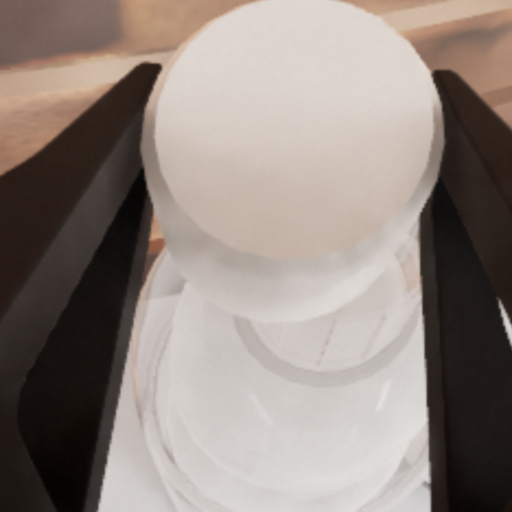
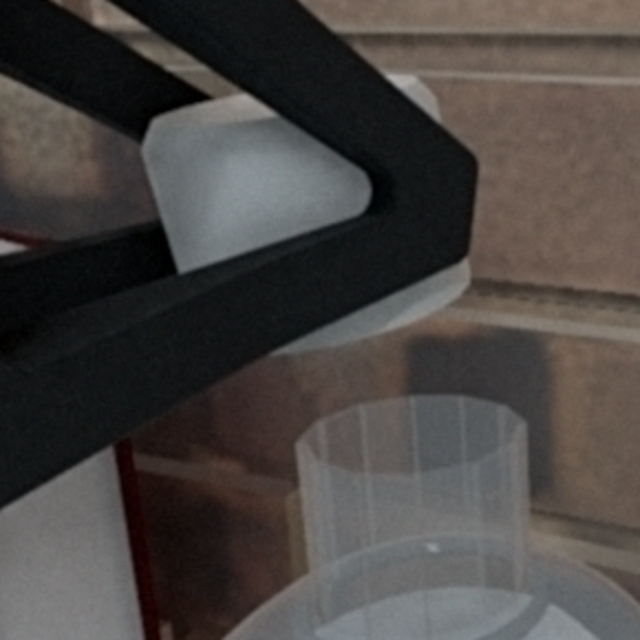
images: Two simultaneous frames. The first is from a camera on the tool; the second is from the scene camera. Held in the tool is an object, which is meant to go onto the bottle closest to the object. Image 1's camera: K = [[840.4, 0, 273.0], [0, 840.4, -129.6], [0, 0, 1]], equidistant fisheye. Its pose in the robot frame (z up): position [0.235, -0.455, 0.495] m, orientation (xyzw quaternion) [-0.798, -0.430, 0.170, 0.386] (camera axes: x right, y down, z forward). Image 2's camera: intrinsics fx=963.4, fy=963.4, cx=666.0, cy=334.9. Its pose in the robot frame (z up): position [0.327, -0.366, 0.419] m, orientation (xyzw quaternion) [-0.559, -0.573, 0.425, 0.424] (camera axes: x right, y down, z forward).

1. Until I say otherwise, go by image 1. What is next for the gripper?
Swing the object's top 10° further from the camera, pivoting on its leading end. Move the object 10.4 mm to the right and 5.2 mm further from the camera. Then guide it straight on.
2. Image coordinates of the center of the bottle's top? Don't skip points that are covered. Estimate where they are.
(345, 235)
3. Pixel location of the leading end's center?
(284, 198)
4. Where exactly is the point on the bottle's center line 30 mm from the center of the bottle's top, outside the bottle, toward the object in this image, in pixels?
(373, 143)
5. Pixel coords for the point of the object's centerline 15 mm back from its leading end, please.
(289, 163)
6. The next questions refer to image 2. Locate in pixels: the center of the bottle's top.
(413, 432)
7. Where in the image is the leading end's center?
(339, 301)
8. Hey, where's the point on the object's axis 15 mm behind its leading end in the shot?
(313, 201)
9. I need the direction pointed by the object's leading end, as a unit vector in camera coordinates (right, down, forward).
[0.12, 0.91, 0.39]
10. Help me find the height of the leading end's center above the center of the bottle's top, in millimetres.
18.4
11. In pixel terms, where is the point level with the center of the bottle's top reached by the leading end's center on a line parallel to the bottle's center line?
(350, 420)
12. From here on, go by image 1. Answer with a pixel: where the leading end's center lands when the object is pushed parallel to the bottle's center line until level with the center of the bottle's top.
(276, 248)
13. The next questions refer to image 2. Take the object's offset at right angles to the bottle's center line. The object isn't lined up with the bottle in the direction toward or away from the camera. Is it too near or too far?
Too far
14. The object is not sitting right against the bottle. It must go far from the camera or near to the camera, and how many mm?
Near to the camera, by 7.5 mm.
